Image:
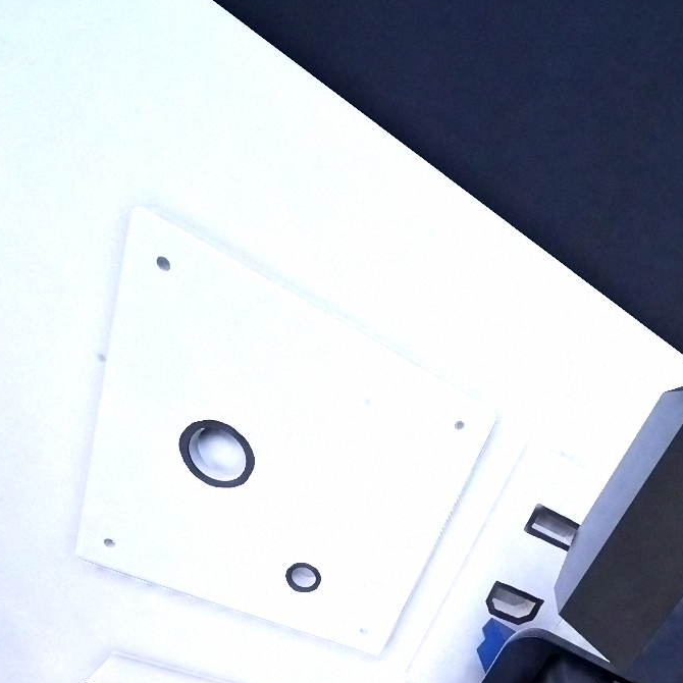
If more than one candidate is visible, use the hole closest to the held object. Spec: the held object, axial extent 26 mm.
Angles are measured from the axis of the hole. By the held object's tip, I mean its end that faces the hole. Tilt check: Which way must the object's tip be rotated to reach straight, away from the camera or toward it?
The tip must be rotated 5° away from the camera.
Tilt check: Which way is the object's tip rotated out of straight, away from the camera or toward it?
The tip is rotated 5° toward the camera.
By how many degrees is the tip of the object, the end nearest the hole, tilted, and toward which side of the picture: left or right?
6° to the left
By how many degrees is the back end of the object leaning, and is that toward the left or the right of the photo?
6°, toward the right.
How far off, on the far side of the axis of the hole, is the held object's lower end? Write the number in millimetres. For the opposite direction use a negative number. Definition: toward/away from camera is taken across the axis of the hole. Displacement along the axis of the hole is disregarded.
0
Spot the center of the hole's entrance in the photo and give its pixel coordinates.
[512, 605]
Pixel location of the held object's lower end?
[500, 633]
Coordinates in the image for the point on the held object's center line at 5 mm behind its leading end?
[504, 641]
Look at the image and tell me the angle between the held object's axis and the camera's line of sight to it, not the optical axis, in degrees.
39°
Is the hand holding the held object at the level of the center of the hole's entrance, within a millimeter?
no
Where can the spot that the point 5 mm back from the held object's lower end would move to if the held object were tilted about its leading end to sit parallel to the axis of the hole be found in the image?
[502, 640]
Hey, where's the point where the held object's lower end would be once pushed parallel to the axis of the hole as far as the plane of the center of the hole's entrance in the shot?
[494, 611]
